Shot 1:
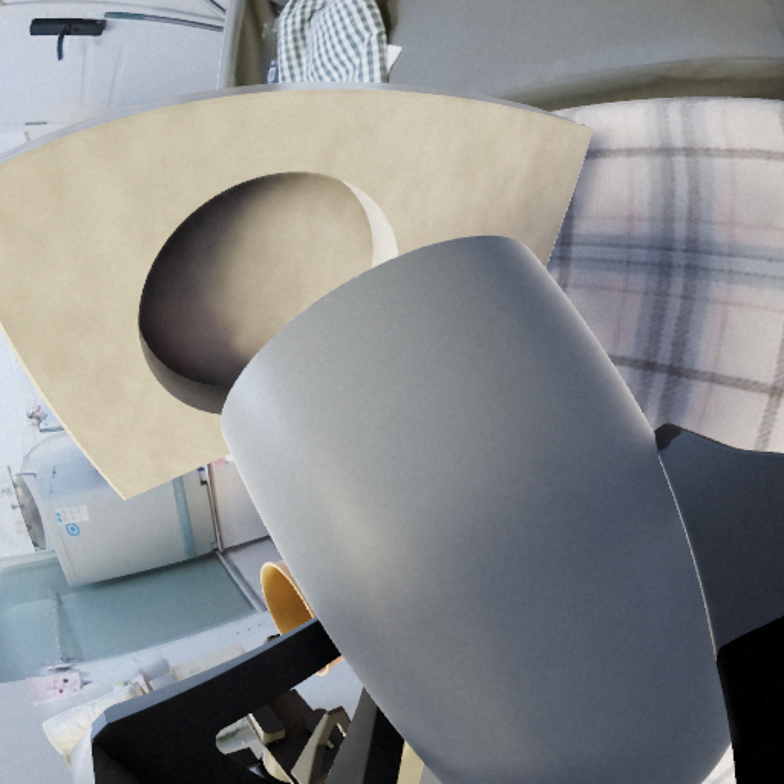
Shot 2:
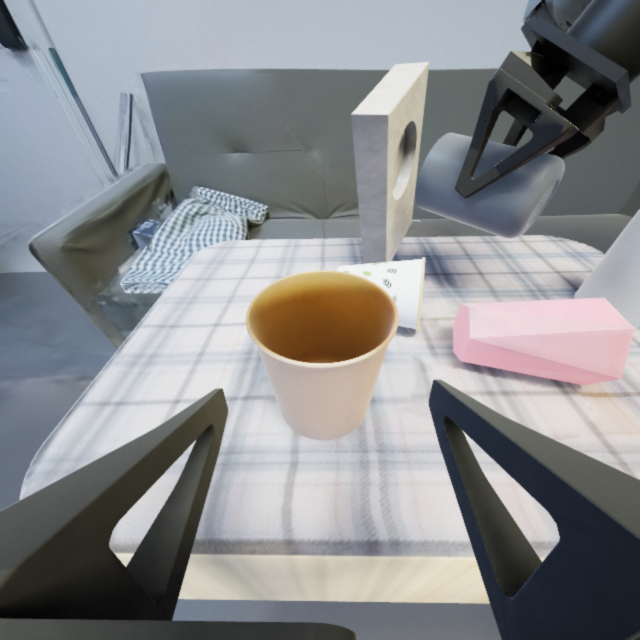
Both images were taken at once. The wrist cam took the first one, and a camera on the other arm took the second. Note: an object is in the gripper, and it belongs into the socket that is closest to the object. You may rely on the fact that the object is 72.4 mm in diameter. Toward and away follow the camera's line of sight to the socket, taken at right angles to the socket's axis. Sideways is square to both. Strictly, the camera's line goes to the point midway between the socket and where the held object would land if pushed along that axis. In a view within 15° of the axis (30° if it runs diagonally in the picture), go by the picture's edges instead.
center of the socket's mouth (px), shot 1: [281, 312]
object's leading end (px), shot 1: [389, 364]
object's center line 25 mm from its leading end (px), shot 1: [453, 469]
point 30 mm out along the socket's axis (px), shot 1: [336, 388]
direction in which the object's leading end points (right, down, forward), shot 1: [-0.49, -0.83, 0.26]
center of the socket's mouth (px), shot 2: [404, 163]
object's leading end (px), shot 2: [436, 173]
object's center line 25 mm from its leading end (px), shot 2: [457, 179]
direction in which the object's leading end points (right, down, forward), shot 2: [-0.67, -0.54, 0.51]
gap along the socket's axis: 33 mm
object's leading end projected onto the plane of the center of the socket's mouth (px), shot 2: [405, 170]
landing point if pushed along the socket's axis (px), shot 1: [318, 286]

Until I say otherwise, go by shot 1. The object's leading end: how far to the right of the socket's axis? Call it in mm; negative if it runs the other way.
+12

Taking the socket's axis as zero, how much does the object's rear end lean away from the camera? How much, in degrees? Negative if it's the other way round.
+15

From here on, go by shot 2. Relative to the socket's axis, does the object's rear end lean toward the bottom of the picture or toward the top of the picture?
down

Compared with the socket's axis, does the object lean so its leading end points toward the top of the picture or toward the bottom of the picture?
up
